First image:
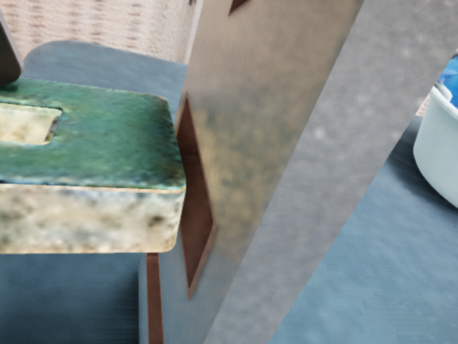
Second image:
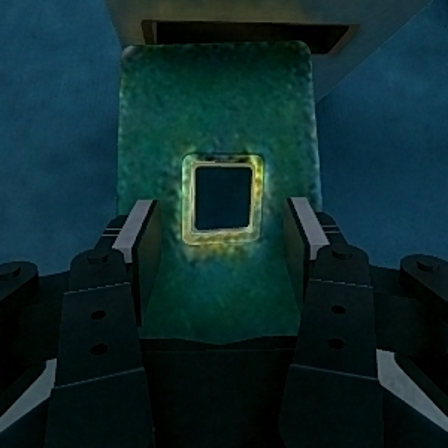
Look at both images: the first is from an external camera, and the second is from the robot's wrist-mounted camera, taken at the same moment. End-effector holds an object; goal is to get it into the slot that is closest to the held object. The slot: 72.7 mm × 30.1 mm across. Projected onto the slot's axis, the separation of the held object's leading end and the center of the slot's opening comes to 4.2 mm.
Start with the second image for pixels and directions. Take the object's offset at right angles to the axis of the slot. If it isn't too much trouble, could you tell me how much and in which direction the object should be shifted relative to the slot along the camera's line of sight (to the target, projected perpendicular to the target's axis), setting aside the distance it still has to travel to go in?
1 mm toward the camera
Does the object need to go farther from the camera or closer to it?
Closer to the camera, by 1 mm.
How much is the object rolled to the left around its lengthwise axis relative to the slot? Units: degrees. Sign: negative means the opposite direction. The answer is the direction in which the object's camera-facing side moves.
5
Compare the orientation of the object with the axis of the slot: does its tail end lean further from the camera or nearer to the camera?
further
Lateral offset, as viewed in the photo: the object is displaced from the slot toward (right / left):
Left
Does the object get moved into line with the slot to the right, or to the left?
right
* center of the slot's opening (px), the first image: x=187, y=180
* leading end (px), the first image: x=172, y=164
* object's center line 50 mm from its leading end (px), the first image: x=30, y=154
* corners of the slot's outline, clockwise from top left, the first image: x=186, y=96, x=213, y=223, x=188, y=290, x=172, y=154
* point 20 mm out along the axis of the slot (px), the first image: x=131, y=174
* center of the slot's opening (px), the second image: x=248, y=39
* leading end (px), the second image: x=217, y=52
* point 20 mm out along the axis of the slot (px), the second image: x=250, y=89
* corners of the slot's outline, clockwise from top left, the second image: x=151, y=21, x=351, y=26, x=327, y=54, x=156, y=52
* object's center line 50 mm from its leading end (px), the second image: x=220, y=180
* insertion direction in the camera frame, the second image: [-0.03, -0.98, 0.21]
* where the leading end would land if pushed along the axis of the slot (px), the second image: x=216, y=41
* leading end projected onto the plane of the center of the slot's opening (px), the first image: x=183, y=165
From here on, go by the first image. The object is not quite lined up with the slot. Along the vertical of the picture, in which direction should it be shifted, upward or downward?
Downward
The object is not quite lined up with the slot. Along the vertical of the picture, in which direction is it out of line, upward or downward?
Upward
